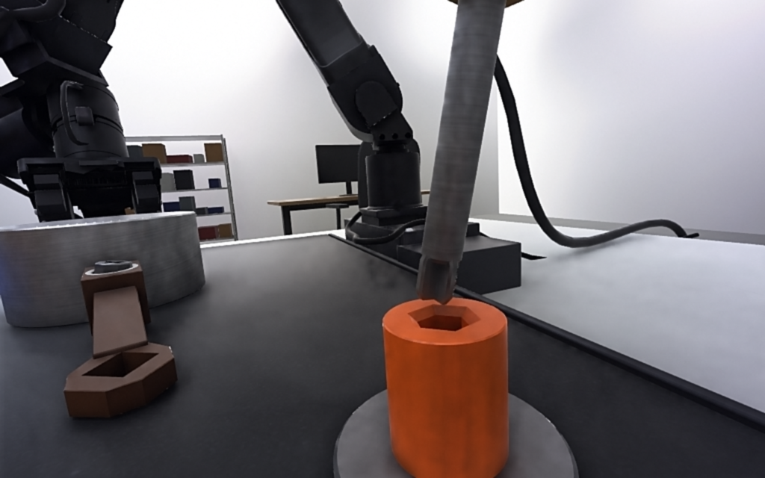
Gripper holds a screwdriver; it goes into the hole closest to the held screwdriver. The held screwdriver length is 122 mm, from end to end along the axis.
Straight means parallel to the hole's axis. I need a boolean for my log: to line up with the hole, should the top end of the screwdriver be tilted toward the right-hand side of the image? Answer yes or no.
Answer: no

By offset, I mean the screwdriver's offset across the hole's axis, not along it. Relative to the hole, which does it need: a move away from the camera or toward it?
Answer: away

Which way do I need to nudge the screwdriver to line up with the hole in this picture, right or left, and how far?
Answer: Right, 1.8 mm
